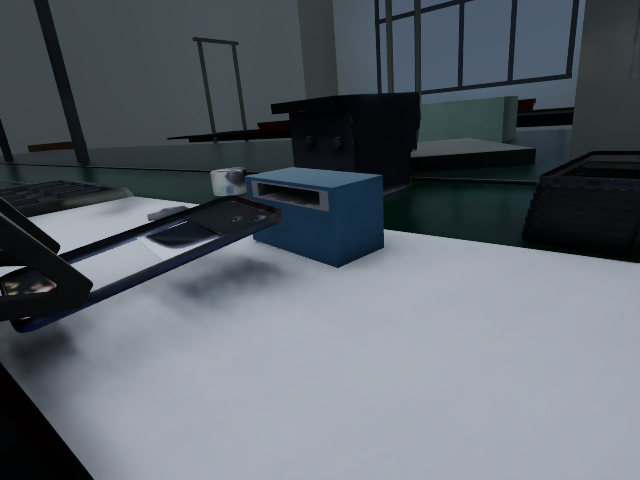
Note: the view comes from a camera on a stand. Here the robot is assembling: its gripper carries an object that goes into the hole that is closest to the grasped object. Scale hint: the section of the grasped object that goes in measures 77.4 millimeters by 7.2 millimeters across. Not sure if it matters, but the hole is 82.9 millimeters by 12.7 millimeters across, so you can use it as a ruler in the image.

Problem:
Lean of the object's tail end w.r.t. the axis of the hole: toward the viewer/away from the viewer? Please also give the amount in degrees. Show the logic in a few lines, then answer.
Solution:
Leading end at (256, 205)
50 mm back along its center line: (199, 227)
If it were straight, that would be at (197, 220)
The difference has a component of 1.0 px away from the viewer
At about 0.57 px/mm, that's 1.0 / 0.57 = 1.8 mm
Its tail end leans asin(1.8 / 50) = 2° that way, so its leading end points toward the viewer
=> 2 degrees away
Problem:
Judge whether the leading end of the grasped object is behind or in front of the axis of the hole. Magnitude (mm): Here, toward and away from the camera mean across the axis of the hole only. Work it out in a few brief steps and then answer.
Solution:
Leading end at (256, 205), hole at (285, 194)
Gap along the axis ≈ 29.2 mm
Pushed straight in, it lands at (286, 197)
Its miss has a component of 0.6 px away from the viewer
Scale that way ≈ 0.7 px/mm
Offset = 0.6 / 0.7 = 0.9 mm
=> 0.9 mm behind
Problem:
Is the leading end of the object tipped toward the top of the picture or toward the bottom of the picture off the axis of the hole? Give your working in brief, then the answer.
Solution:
Leading end at (256, 205)
50 mm back along its center line: (199, 227)
If it were straight, that would be at (197, 220)
The difference has a component of 7.6 px toward the bottom of the picture
At about 1.42 px/mm, that's 7.6 / 1.42 = 5.4 mm
Its tail end leans asin(5.4 / 50) = 6° that way, so its leading end points toward the top of the picture
=> up
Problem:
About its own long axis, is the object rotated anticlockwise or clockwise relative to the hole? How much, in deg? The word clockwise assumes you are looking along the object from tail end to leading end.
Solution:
3 degrees clockwise
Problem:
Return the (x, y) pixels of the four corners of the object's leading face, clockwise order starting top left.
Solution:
(233, 194), (282, 208), (284, 217), (234, 202)
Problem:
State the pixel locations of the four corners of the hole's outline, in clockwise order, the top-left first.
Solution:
(257, 182), (319, 191), (320, 208), (258, 196)
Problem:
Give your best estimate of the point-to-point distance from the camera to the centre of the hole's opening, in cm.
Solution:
32.4 cm
